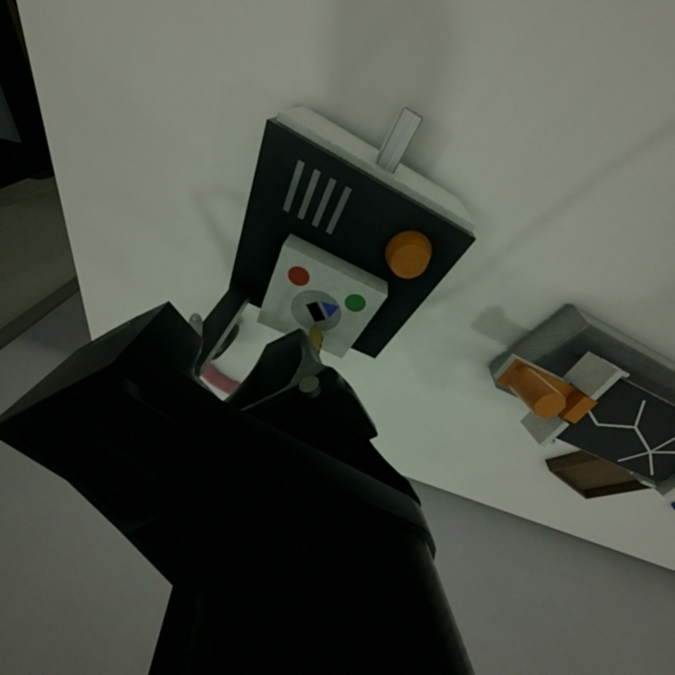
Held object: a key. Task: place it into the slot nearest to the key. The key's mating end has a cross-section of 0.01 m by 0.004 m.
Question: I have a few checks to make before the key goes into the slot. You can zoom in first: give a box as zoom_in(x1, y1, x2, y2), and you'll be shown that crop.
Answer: zoom_in(280, 280, 380, 380)
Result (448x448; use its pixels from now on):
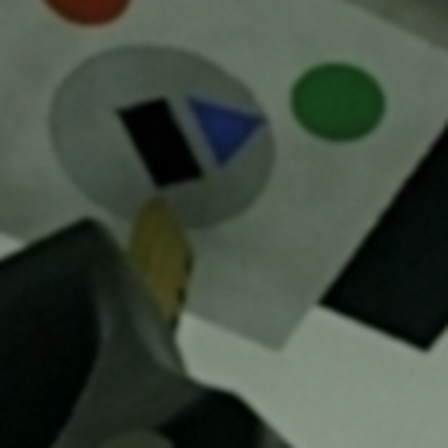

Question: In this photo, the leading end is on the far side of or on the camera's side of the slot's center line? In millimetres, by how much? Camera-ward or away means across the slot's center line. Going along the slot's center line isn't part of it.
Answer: far side, 9.7 mm

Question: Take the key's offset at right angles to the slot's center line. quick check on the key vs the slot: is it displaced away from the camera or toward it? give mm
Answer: away from the camera, 9.7 mm
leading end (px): (170, 219)
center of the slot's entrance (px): (160, 143)
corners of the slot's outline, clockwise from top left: (120, 112), (163, 101), (200, 175), (158, 184)
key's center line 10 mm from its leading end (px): (157, 267)
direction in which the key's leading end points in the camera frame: [0.11, -0.64, 0.76]
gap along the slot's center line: 2.6 mm
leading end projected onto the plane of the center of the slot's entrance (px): (174, 207)
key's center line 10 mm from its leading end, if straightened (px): (155, 269)
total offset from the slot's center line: 10.5 mm
